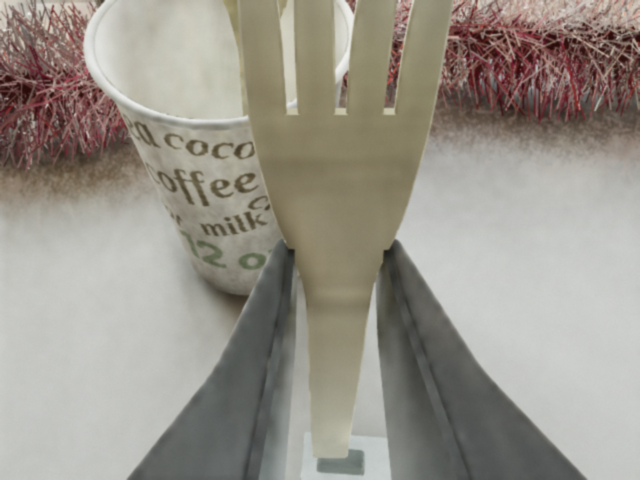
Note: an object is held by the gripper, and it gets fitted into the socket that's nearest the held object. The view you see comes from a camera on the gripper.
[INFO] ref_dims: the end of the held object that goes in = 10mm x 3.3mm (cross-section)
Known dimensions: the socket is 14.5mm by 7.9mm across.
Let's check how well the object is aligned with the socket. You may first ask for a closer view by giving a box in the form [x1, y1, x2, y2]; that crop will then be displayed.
[280, 360, 400, 480]
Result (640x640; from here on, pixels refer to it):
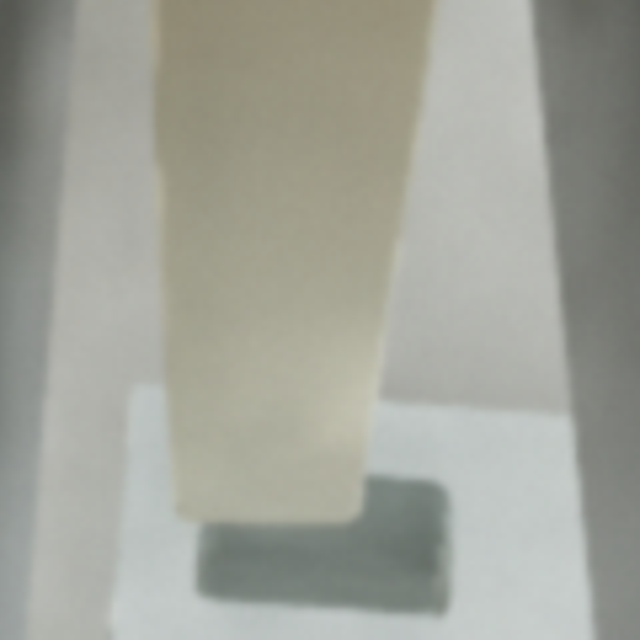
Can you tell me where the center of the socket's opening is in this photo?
[325, 538]
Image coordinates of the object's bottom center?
[266, 493]
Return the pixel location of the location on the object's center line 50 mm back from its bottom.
[282, 109]
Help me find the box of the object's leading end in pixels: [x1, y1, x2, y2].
[173, 462, 360, 524]
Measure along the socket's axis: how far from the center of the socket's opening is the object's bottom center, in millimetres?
20.3 mm
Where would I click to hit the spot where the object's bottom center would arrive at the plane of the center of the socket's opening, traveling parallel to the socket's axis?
[261, 614]
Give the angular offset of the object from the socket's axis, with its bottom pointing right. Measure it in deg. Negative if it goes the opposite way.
0
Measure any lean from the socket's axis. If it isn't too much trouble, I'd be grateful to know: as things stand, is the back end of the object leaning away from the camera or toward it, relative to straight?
Toward
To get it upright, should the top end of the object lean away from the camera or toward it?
away
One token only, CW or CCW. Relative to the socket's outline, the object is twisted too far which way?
CCW
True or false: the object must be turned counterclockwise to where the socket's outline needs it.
False
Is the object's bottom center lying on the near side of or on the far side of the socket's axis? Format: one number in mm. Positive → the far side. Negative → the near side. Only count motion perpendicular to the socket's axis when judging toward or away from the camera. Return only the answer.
-4.5
